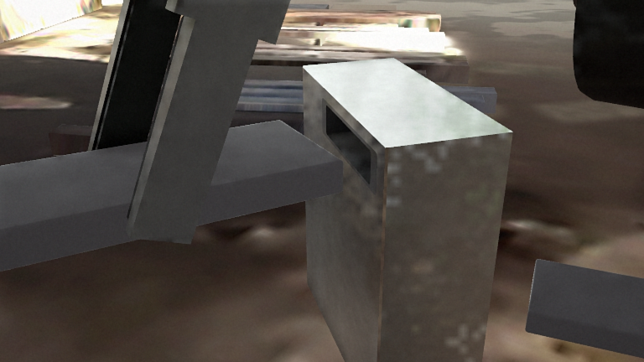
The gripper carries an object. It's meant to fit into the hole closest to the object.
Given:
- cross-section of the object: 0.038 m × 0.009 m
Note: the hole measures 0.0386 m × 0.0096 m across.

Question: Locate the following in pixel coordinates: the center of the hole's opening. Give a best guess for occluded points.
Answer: (346, 141)
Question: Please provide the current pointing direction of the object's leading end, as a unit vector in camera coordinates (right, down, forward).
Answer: [0.88, -0.19, 0.44]
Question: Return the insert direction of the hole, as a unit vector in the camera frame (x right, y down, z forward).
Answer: [0.96, -0.13, 0.26]
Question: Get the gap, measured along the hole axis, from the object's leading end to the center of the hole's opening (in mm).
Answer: 10.7 mm
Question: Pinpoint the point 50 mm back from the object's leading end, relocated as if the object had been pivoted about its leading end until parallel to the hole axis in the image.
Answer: (122, 176)
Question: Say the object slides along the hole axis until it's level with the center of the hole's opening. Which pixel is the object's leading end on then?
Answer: (346, 148)
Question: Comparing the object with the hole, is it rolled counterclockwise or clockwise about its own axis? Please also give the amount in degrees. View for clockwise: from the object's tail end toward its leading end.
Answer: Counterclockwise, 1.5 degrees
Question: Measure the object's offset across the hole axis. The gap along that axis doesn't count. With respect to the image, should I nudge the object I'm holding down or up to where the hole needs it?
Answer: up
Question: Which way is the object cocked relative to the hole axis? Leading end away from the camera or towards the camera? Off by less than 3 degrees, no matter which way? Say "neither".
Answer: Away
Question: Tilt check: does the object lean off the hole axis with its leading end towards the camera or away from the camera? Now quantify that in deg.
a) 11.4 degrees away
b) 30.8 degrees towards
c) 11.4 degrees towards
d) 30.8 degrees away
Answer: a
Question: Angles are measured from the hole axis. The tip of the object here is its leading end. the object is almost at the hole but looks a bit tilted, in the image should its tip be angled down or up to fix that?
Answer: its tip should be angled down.
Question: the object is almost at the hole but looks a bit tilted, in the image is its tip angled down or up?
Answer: its tip is angled up.
